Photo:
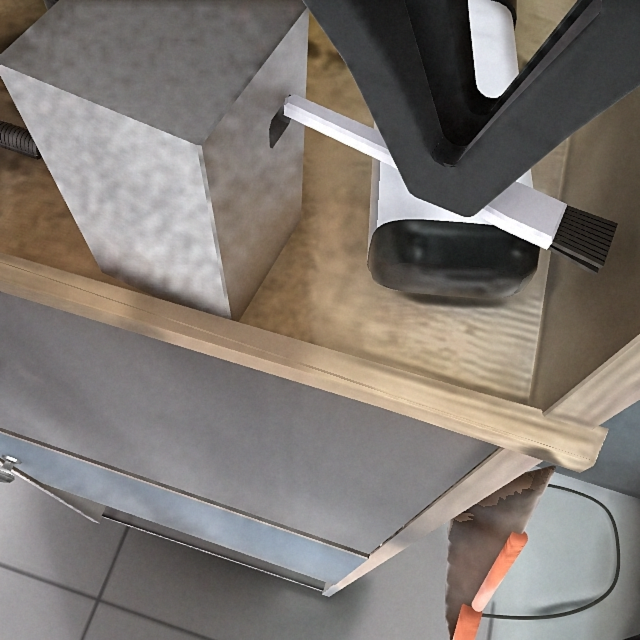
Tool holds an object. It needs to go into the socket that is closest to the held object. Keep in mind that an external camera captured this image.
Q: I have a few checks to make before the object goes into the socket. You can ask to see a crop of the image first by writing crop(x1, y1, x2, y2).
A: crop(230, 10, 430, 210)
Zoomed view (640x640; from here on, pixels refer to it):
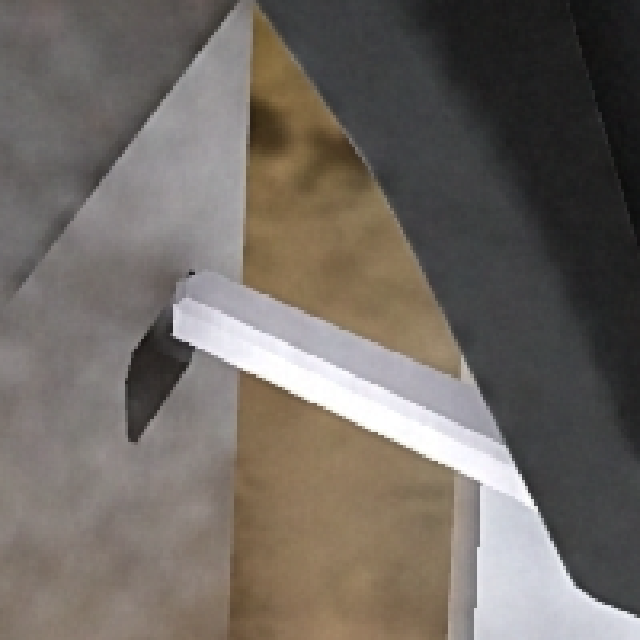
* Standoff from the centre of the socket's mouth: 0.1 mm
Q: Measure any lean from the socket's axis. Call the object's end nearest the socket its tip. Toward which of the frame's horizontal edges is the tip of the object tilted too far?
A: Toward the top edge
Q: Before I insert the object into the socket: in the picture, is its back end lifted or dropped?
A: Dropped
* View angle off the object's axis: 71°
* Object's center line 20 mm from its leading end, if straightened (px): [446, 401]
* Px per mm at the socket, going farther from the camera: 4.8
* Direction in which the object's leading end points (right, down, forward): [-0.88, -0.45, 0.14]
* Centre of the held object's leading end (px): [176, 296]
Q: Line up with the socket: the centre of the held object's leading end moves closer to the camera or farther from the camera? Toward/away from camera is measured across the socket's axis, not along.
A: Farther
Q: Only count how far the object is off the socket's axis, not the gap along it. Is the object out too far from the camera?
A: No
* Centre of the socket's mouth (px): [162, 357]
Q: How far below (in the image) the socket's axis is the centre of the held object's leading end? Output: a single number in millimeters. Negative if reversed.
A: -4.1
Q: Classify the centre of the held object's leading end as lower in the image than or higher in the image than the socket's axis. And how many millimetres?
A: Higher, 4.1 mm
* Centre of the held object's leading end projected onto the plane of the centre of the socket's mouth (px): [175, 296]
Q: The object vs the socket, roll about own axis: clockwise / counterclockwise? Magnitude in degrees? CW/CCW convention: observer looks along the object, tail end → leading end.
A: Clockwise, 3°
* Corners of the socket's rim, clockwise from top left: [199, 258], [197, 352], [127, 455], [124, 363]
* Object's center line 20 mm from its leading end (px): [439, 416]
